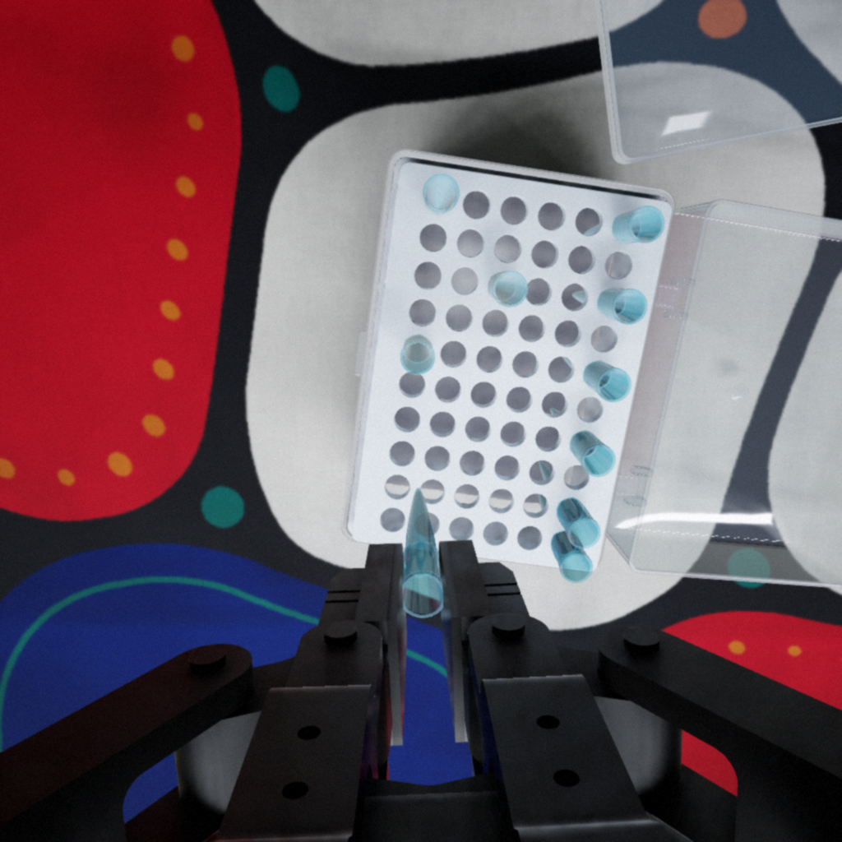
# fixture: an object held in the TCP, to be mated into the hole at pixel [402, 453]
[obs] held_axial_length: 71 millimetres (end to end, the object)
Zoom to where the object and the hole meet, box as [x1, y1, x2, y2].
[350, 420, 470, 540]
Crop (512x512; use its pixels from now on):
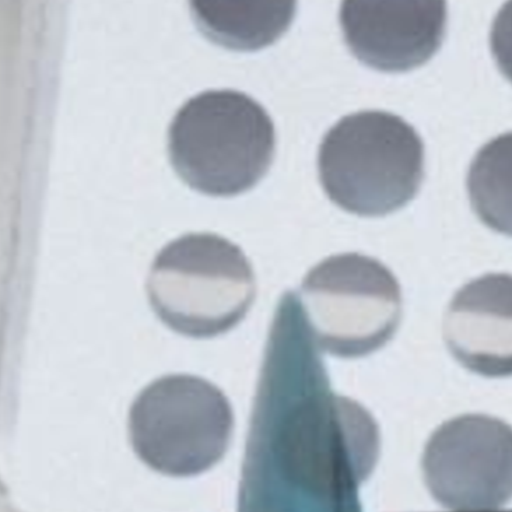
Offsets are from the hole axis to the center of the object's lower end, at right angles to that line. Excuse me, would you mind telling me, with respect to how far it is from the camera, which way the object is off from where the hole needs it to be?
Too far from the camera
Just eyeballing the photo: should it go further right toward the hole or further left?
It should go further left.
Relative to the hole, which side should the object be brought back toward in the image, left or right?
Left
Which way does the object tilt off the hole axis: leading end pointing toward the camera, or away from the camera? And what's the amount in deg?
Away, 2°
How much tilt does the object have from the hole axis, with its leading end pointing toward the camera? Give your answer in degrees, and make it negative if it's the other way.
-2
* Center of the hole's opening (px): (221, 142)
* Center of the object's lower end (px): (289, 299)
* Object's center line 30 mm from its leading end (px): (296, 447)
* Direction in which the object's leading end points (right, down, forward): [-0.02, -0.19, 0.98]
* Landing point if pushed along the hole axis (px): (288, 245)
